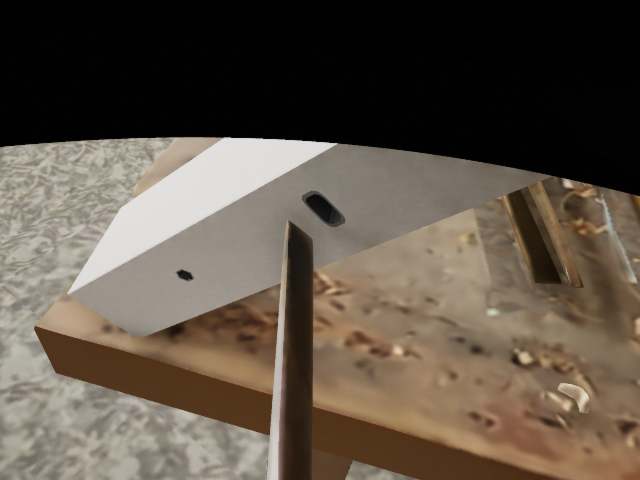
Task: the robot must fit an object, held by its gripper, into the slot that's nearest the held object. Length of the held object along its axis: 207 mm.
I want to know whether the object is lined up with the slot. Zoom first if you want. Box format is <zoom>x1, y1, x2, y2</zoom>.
<zoom>230, 160, 450, 380</zoom>
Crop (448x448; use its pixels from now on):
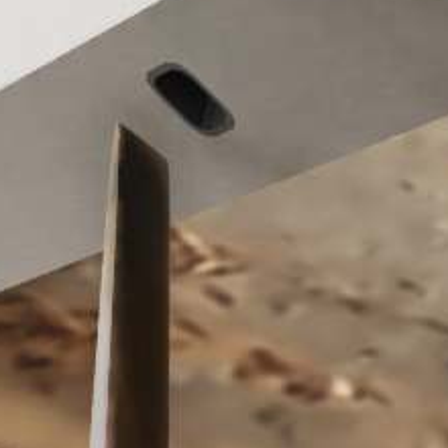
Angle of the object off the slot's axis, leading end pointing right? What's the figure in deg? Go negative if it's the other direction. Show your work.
Leading end at (142, 142)
30 mm back along its center line: (133, 363)
If it were straight, that would be at (77, 358)
The difference has a component of 55.0 px right
At about 10.0 px/mm, that's 55.0 / 10.0 = 5.5 mm
Its tail end leans asin(5.5 / 30) = 11° that way, so its leading end points left
Final answer: -11
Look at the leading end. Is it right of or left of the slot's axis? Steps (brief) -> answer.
Leading end at (142, 142), slot at (191, 100)
Gap along the axis ≈ 8.0 mm
Pushed straight in, it lands at (156, 95)
Its miss has a component of 34.5 px left
Scale that way ≈ 8.16 px/mm
Offset = 34.5 / 8.16 = 4.2 mm
Final answer: left
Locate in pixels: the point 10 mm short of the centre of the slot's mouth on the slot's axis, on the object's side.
(174, 160)
